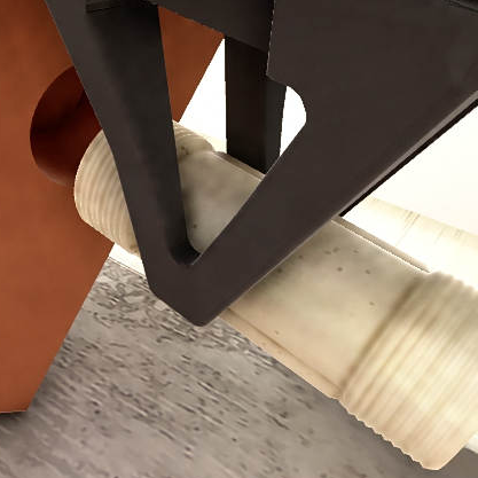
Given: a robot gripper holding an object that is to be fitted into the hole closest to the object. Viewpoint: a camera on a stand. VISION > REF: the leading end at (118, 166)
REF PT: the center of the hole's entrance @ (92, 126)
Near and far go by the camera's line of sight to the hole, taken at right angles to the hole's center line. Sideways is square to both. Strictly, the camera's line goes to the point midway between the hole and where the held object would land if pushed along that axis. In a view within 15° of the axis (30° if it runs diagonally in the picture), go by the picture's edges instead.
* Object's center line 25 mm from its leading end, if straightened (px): (181, 218)
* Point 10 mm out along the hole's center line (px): (113, 142)
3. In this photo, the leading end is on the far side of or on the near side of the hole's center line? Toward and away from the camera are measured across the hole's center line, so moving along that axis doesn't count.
Far side
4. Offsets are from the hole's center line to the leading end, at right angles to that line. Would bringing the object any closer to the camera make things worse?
No
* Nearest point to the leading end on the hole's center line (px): (119, 147)
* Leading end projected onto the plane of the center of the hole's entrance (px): (92, 144)
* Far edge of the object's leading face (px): (143, 187)
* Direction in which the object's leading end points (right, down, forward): [-0.70, -0.53, 0.48]
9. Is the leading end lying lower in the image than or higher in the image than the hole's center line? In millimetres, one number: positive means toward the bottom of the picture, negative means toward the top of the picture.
3
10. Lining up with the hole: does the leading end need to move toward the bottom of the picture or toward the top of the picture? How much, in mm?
3 mm up
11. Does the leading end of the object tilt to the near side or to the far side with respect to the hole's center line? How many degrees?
14° to the near side
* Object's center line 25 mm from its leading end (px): (200, 218)
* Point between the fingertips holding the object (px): (219, 278)
